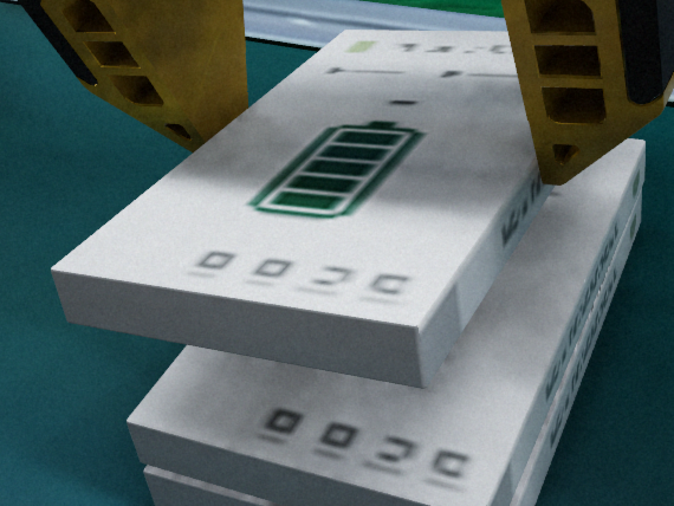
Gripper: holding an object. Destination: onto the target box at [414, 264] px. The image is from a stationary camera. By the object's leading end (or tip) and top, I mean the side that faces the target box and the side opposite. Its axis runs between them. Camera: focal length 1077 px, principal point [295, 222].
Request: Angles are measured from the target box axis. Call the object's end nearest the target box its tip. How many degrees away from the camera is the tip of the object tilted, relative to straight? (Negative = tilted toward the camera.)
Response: -6°

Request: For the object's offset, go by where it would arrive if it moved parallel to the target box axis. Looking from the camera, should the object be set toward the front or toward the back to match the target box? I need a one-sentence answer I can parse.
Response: It should be set toward the front.

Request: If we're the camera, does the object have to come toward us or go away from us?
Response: toward us

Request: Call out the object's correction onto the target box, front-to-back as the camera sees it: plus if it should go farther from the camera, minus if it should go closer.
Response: -3.1 mm

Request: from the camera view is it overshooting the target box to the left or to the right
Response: to the left
